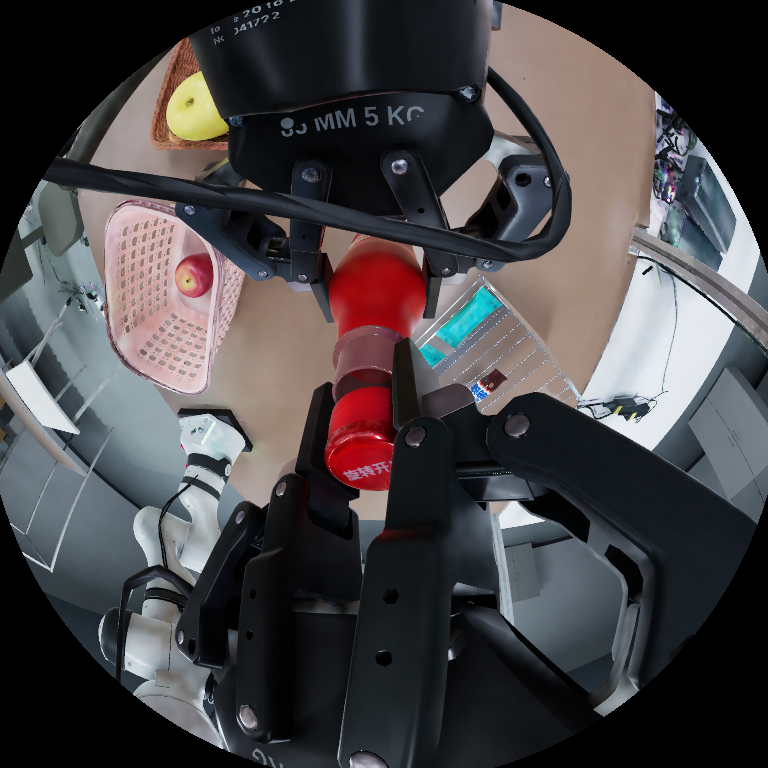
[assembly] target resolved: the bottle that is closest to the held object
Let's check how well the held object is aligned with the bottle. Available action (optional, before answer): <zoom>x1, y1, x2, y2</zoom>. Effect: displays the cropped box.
<zoom>250, 320, 450, 520</zoom>
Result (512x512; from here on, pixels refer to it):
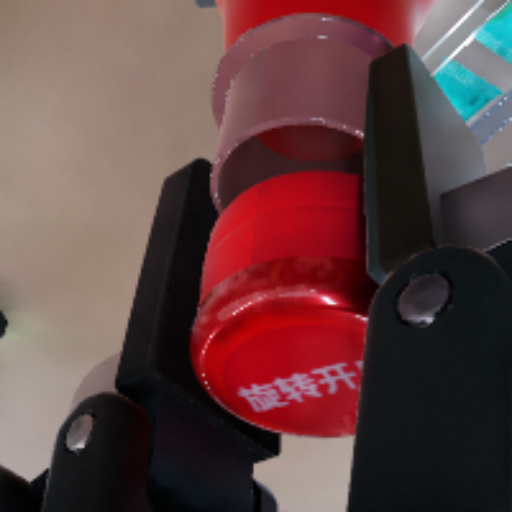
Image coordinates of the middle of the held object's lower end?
(322,256)
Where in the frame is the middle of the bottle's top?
(307,195)
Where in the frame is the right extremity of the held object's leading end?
(433,262)
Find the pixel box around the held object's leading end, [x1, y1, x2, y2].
[210, 167, 434, 327]
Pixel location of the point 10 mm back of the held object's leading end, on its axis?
(319,317)
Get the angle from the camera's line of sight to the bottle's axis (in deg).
45
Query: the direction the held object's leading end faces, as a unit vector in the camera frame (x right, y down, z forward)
[0.01, -0.61, 0.79]
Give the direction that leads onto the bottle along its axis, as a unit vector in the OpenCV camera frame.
[0.02, -0.67, 0.74]
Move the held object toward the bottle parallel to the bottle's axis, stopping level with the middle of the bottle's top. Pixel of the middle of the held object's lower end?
(322,239)
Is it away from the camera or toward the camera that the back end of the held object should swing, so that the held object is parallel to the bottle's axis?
away
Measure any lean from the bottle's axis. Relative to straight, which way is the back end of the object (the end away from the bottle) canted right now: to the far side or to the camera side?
Camera side
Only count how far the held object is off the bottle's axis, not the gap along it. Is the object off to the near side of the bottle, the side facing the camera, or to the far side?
far
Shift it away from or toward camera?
Toward
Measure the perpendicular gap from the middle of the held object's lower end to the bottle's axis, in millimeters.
8.0
